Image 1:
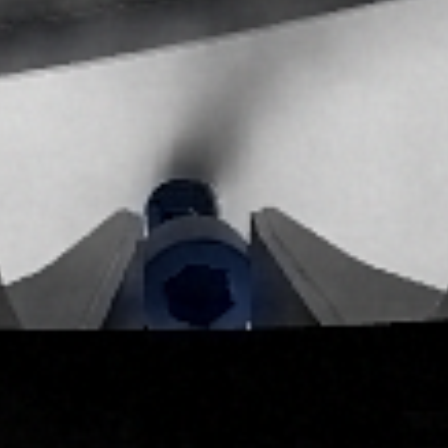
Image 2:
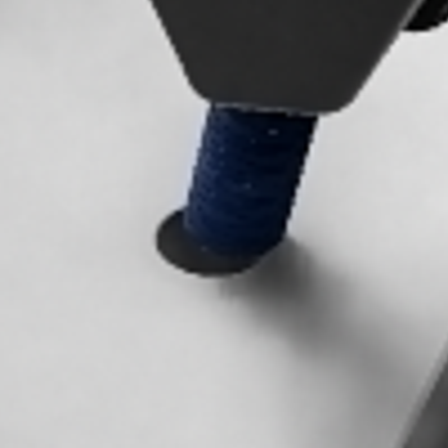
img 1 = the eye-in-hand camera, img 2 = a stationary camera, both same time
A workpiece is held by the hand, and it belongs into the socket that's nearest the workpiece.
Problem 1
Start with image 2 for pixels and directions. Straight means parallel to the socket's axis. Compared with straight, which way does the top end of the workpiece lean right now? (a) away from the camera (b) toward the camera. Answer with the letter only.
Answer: b

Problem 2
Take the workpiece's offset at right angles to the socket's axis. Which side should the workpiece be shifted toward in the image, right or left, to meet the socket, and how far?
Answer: Left, 2 mm

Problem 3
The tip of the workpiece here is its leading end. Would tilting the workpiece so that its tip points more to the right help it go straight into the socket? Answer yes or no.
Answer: yes
